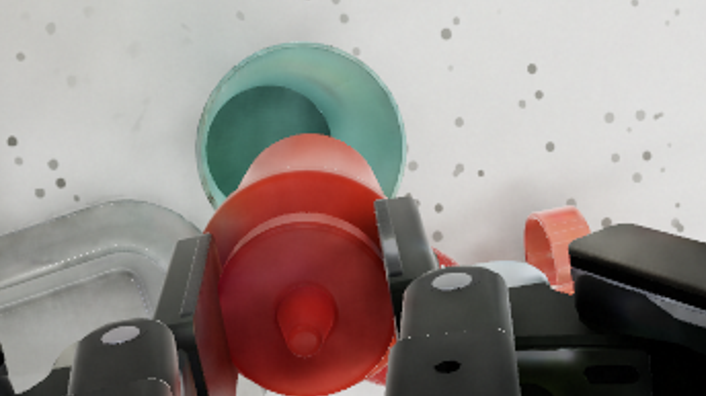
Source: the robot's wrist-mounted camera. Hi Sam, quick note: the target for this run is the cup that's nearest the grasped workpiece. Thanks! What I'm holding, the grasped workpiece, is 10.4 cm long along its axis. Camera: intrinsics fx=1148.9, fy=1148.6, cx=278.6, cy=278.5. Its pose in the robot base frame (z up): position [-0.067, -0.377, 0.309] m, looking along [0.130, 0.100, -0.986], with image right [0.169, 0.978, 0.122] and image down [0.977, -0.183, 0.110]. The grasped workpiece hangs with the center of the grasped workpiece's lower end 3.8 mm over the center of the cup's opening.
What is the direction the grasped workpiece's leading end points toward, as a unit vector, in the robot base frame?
[-0.11, 0.17, -0.98]
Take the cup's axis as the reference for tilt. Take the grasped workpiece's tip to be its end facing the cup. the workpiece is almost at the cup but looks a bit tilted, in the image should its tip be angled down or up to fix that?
its tip should be angled down.
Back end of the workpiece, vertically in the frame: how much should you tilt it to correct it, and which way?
7.9°, up
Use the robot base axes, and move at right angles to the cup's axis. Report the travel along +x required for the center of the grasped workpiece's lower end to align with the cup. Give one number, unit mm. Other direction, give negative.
-12
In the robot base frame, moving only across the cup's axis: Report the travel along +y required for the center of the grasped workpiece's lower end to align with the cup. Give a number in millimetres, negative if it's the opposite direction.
1
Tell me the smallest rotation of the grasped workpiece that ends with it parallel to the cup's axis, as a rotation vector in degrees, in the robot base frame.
[-10, -6, 0]
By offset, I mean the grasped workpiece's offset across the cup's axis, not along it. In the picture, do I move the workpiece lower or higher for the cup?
Move it higher in the picture.
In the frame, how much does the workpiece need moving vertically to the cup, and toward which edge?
12 mm, toward the top edge
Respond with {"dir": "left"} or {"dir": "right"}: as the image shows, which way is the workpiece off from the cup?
{"dir": "right"}
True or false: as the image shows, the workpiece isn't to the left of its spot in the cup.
True
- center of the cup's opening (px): x=302, y=149
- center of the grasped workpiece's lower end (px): x=309, y=202
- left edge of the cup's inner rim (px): x=200, y=149
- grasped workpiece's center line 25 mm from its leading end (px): x=308, y=225
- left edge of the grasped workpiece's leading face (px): x=240, y=200
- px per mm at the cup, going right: 4.4
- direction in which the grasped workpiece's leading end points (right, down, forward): [0.03, -0.25, 0.97]
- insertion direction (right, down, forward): [-0.12, -0.11, 0.99]
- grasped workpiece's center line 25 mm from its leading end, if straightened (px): x=328, y=208
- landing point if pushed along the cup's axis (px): x=307, y=201
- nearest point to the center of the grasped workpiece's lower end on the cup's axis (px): x=305, y=149
